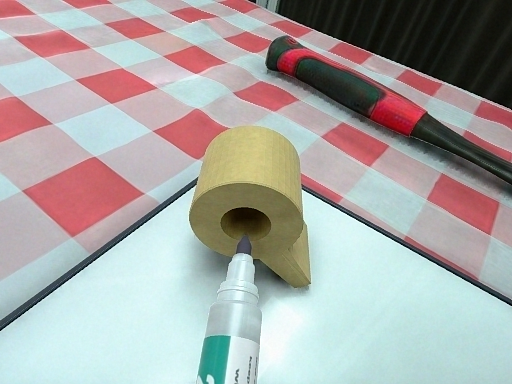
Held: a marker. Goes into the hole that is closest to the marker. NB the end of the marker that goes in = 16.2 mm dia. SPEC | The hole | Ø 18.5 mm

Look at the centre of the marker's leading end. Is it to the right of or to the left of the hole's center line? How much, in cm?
0.04 cm right
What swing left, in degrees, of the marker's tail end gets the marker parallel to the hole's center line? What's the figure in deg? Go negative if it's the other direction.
-2
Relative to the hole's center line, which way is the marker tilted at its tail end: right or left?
left
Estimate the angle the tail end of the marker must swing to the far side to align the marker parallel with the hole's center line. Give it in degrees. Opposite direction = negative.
-10
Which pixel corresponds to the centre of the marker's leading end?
x=245, y=235
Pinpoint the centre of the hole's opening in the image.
x=245, y=225
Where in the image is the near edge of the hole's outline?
x=247, y=207
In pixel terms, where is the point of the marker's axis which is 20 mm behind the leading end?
x=238, y=290
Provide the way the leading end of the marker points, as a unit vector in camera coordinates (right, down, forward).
[0.09, -0.79, 0.61]
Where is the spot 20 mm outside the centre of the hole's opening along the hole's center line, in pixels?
x=241, y=272
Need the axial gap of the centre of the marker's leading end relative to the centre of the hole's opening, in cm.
0.48
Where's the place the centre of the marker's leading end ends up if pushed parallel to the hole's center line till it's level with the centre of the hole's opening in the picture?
x=246, y=225
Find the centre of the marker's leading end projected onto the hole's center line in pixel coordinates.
x=244, y=235
